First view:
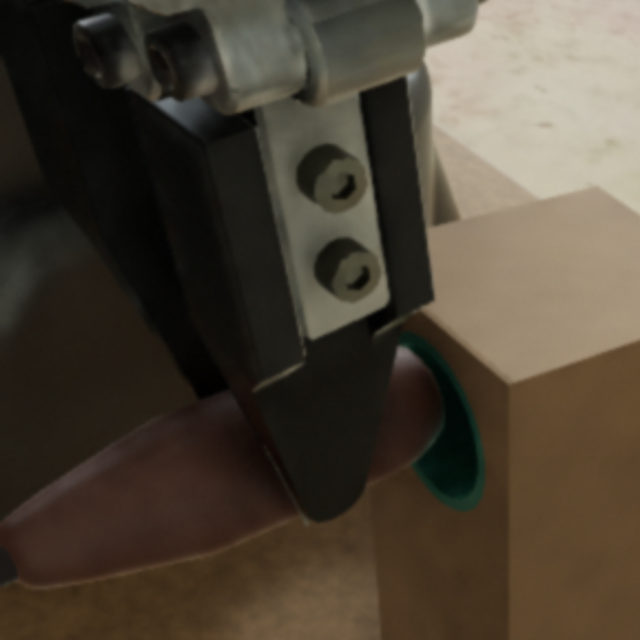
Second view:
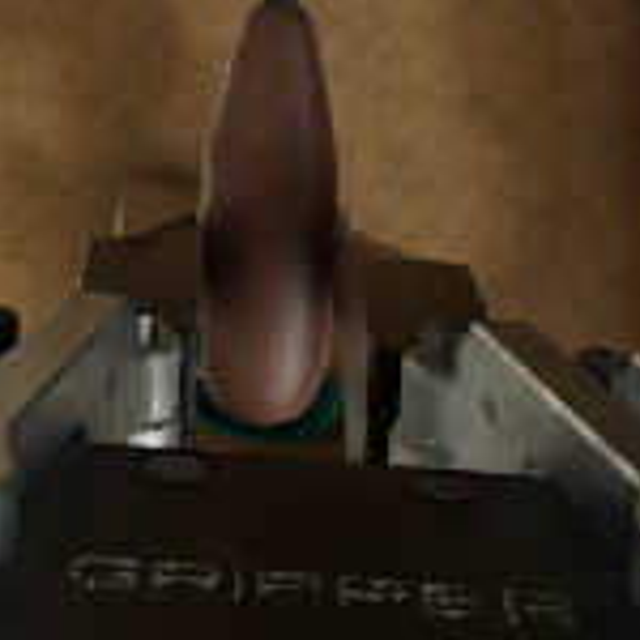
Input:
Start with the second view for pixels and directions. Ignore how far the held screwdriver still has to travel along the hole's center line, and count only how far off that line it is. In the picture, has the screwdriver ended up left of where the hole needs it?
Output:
No
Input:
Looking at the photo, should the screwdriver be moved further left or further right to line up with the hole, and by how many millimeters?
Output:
Further left, 1 mm
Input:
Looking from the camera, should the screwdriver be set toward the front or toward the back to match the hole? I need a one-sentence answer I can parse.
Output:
It should be set toward the back.
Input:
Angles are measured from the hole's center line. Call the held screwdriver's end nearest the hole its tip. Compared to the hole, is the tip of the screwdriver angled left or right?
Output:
Right.
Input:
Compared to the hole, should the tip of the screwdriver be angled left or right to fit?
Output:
Left.
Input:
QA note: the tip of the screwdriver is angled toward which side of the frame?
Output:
Right
